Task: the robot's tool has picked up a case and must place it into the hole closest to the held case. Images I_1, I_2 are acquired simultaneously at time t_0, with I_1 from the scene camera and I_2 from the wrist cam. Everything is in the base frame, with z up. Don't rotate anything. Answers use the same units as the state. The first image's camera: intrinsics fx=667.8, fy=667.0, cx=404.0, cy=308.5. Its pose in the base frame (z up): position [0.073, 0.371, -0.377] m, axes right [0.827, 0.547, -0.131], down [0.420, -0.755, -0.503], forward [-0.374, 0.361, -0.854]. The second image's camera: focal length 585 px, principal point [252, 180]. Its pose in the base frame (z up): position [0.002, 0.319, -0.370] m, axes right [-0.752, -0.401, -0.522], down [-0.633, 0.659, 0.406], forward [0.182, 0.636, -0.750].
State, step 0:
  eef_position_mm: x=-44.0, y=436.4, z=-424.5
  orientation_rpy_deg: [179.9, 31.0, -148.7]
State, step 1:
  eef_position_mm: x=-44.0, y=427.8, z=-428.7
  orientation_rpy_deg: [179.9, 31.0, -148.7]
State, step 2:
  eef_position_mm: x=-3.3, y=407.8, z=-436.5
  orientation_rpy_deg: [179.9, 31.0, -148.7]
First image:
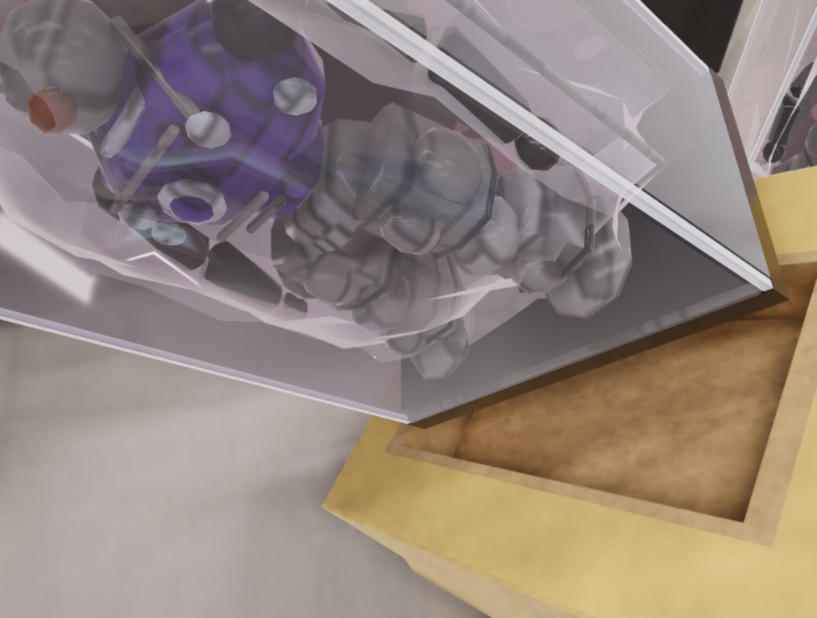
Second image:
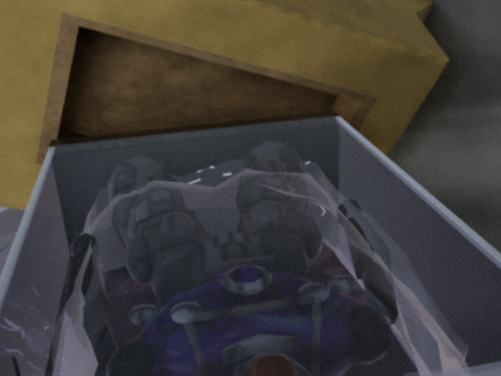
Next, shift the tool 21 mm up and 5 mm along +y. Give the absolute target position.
x=-3.3, y=412.8, z=-415.5
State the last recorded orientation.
[179.9, 31.0, -148.7]
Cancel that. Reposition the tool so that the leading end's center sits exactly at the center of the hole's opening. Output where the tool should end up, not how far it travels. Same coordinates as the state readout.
x=8.3, y=393.1, z=-443.7
